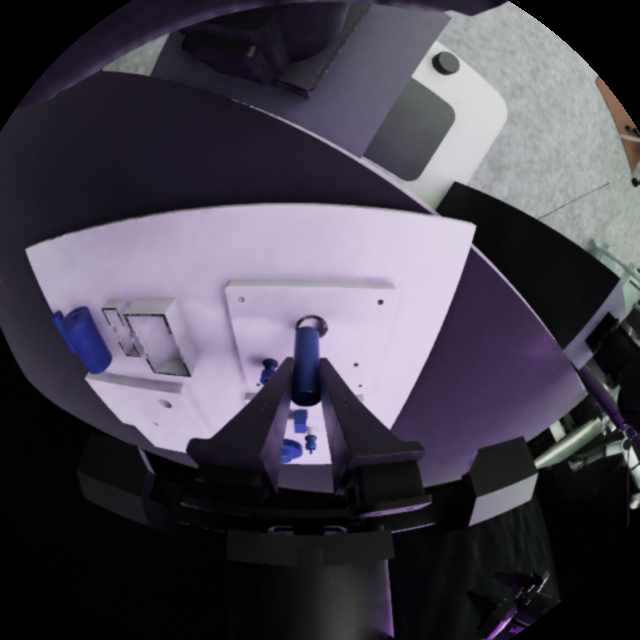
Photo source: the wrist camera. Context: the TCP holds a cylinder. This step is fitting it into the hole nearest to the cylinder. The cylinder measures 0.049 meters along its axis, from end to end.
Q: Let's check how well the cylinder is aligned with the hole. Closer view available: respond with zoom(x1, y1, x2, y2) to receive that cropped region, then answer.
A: zoom(230, 290, 370, 430)
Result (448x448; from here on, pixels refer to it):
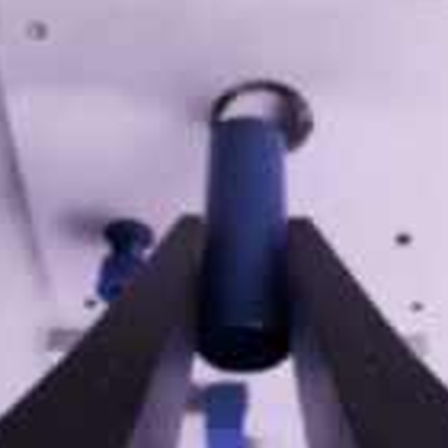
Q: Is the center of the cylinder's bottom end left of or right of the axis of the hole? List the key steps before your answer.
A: Leading end at (246, 143), hole at (261, 121)
Gap along the axis ≈ 10.7 mm
Pushed straight in, it lands at (246, 109)
Its miss has a component of 14.4 px left
Scale that way ≈ 4.7 px/mm
Offset = 14.4 / 4.7 = 3.1 mm
Answer: left
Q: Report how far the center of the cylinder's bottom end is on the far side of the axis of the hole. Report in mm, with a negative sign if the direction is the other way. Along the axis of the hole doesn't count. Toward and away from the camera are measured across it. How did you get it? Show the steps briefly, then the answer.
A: Leading end at (246, 143), hole at (261, 121)
Gap along the axis ≈ 10.7 mm
Pushed straight in, it lands at (246, 109)
Its miss has a component of 12.4 px closer to the camera
Scale that way ≈ 3.58 px/mm
Offset = 12.4 / 3.58 = 3.5 mm
Answer: -3.5
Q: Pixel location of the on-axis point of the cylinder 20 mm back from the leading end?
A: (244, 217)
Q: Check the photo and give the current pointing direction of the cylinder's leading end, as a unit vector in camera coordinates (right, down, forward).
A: [-0.03, -0.64, 0.77]
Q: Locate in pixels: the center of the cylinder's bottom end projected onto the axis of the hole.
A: (261, 155)
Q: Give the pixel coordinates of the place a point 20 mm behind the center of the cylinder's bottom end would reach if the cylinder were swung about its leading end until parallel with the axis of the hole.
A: (245, 216)
